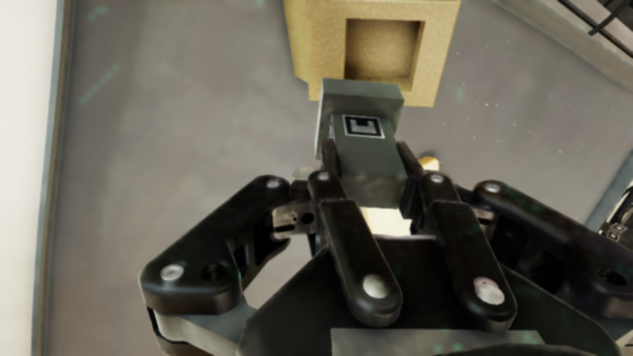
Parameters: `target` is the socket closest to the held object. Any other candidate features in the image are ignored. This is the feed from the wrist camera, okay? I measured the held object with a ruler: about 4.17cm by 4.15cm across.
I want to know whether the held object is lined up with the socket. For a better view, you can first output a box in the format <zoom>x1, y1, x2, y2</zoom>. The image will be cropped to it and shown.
<zoom>210, 0, 500, 290</zoom>
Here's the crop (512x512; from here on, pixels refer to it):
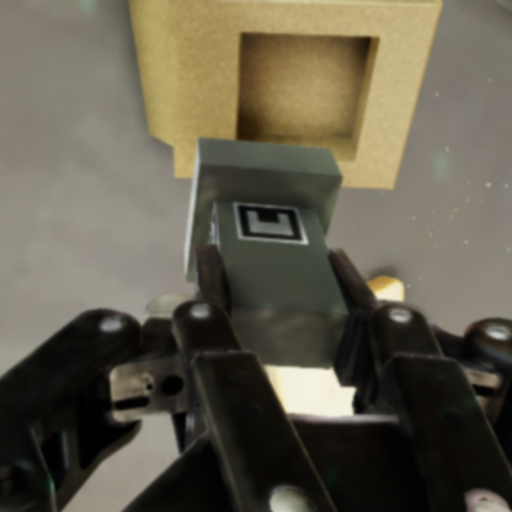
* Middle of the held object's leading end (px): (253, 202)
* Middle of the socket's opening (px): (300, 101)
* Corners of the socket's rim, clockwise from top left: (239, 31), (380, 36), (354, 161), (233, 155)
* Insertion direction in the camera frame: [0.12, -0.70, 0.70]
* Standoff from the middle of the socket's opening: 35.5 mm
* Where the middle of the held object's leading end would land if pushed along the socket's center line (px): (257, 146)
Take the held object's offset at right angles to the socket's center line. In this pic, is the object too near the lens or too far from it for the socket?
Too far
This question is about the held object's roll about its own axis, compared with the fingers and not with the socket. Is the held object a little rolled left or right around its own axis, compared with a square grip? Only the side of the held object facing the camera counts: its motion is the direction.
Right
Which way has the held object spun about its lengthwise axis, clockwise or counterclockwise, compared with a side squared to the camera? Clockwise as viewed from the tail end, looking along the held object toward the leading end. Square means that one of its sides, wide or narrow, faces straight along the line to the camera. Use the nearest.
Clockwise
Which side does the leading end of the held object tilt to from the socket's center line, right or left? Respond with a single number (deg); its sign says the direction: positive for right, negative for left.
-8
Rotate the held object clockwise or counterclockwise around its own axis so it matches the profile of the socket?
Counterclockwise
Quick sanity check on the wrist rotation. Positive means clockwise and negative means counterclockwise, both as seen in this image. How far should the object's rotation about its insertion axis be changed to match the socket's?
-6°
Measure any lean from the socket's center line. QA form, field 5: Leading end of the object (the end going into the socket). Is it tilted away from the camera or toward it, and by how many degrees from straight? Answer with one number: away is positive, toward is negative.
5°
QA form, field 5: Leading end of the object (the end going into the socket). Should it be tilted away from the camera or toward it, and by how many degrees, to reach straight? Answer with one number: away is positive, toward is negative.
-5°
